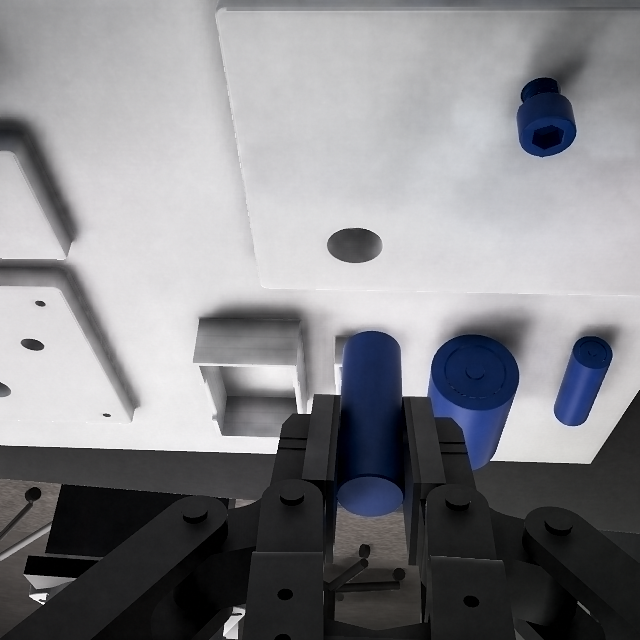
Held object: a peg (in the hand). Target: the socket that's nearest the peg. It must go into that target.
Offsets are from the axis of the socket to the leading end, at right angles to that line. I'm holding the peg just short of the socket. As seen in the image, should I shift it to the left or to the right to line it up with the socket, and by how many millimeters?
To the left, 5.5 mm
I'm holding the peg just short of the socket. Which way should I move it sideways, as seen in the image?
Left.
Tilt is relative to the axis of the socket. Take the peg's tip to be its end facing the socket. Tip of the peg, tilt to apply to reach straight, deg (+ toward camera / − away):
16°
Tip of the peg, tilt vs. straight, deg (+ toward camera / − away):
-16°
